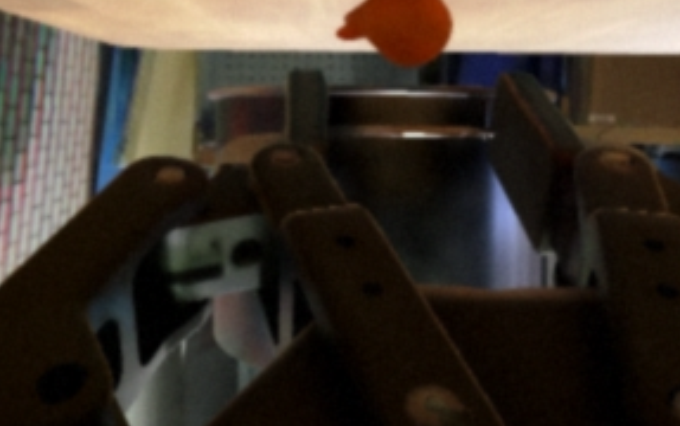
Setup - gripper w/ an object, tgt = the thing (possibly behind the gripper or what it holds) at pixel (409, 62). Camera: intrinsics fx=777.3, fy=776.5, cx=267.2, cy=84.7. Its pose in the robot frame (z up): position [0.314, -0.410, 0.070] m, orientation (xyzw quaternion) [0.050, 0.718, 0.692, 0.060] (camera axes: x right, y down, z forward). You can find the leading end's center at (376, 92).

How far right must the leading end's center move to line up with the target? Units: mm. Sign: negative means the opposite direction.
8.9
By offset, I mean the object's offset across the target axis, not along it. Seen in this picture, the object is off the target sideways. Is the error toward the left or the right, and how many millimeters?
Toward the left, 8.9 mm
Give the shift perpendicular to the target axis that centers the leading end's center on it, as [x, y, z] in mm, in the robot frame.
[-8.9, -0.3, 0.0]
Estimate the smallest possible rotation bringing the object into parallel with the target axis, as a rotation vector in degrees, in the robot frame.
[-1, 1, 0]
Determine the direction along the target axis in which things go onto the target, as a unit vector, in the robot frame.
[0.00, 0.00, -1.00]
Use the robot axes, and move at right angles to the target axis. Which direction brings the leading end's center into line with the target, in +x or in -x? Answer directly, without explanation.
-x
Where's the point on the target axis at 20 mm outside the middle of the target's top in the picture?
(408, 133)
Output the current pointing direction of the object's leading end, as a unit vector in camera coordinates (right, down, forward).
[0.01, -1.00, 0.06]
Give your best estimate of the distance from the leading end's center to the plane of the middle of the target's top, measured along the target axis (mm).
8.7 mm
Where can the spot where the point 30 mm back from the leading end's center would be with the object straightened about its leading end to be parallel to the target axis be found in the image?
(375, 199)
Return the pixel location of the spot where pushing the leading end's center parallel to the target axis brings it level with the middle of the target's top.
(377, 62)
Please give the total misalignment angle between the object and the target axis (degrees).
1°
